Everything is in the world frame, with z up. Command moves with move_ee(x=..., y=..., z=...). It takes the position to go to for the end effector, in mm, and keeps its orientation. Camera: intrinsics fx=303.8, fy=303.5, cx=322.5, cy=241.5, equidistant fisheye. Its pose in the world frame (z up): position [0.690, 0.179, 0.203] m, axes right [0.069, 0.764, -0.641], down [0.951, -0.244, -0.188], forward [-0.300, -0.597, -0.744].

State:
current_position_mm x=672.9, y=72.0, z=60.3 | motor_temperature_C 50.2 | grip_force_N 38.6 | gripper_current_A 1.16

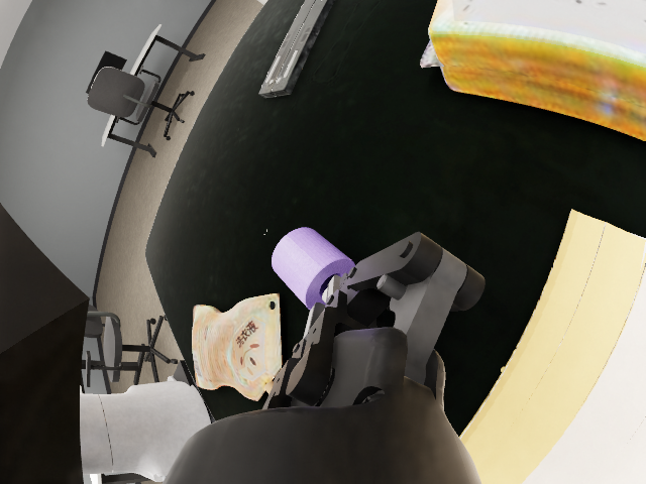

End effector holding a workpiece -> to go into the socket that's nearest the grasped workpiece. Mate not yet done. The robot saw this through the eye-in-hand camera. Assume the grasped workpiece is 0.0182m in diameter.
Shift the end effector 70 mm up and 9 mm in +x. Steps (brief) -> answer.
Now at x=672.9, y=72.0, z=60.3
Move by x=9.0, y=0.0, z=70.0
x: 672.9 + 9.0 = 681.9
y: 72.0 + 0.0 = 72.0
z: 60.3 + 70.0 = 130.3
Final answer: move_ee(x=681.9, y=72.0, z=130.3)
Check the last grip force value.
38.6 N
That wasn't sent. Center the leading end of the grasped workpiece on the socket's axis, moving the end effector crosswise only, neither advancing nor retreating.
move_ee(x=671.6, y=73.3, z=57.7)
